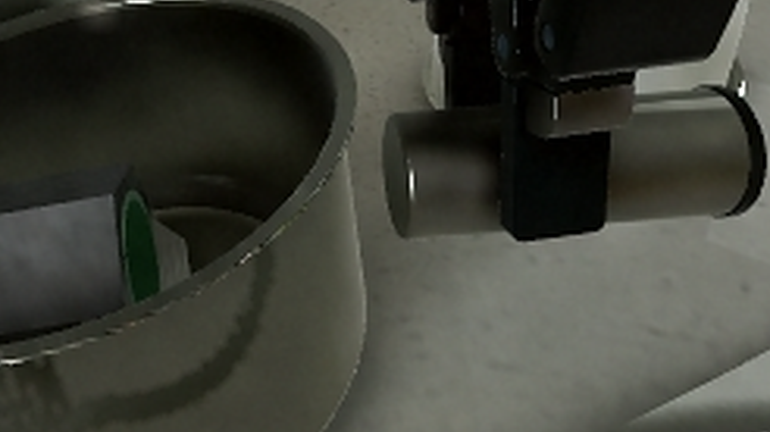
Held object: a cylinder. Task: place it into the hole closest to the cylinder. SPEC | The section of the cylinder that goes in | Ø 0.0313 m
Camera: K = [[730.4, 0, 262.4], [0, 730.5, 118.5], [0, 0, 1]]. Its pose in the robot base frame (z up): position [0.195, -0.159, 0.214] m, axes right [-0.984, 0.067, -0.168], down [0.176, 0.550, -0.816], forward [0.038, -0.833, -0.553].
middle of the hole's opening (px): (143, 261)
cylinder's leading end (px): (393, 176)
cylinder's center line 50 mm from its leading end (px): (595, 160)
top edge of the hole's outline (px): (133, 198)
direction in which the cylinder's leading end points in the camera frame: [-1.00, 0.08, -0.02]
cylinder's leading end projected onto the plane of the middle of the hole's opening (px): (115, 225)

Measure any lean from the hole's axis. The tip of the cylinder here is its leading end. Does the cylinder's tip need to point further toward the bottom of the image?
Yes

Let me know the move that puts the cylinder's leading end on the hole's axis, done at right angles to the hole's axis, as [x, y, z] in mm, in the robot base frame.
[0.0, -11.0, -23.8]

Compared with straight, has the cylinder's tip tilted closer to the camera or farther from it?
Closer to the camera.

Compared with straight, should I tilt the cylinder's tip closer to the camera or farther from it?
Farther from the camera.

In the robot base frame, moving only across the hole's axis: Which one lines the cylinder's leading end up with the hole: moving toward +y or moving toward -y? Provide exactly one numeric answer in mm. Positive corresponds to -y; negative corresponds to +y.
11

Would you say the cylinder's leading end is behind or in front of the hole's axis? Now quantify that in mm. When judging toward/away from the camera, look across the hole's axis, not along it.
Hard to tell from this view: somewhere between 27 mm in front and 11 mm in front. A closer look or another angle would help.

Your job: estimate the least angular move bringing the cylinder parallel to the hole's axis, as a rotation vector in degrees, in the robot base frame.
[0, 7, 0]

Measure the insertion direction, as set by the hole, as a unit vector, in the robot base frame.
[1.00, 0.00, 0.00]
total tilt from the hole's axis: 6.7 degrees
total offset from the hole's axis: 26 mm
